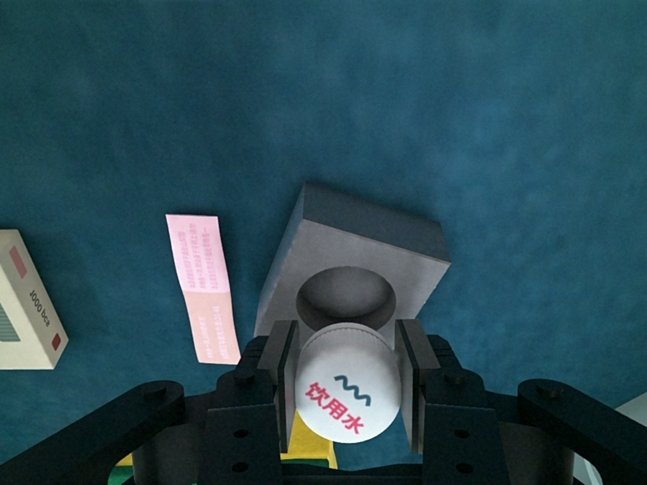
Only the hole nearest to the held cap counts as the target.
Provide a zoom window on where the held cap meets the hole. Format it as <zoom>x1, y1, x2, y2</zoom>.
<zoom>160, 195, 450, 485</zoom>
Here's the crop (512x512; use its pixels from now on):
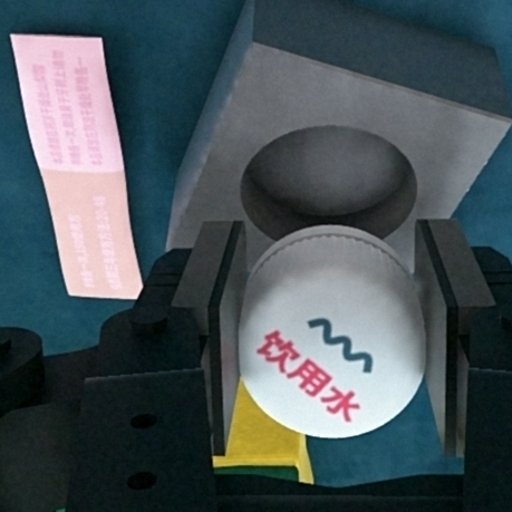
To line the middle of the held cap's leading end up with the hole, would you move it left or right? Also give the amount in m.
Right, 0.0003 m
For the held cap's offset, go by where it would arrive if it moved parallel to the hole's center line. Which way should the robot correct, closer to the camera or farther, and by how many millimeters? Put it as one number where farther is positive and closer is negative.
-10.3 mm
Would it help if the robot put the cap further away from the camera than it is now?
No
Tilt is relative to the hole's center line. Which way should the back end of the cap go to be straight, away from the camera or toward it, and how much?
Away from the camera, 26 degrees.
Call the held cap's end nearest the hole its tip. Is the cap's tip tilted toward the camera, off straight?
No.
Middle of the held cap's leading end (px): (330, 308)
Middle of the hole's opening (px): (328, 193)
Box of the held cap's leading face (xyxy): [243, 225, 418, 387]
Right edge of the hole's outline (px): (417, 190)
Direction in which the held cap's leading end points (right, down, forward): [0.04, -0.21, 0.98]
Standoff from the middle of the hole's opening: 0.0180 m
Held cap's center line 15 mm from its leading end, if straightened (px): (333, 383)
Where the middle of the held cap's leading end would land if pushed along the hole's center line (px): (328, 232)
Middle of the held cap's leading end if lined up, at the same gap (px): (331, 268)
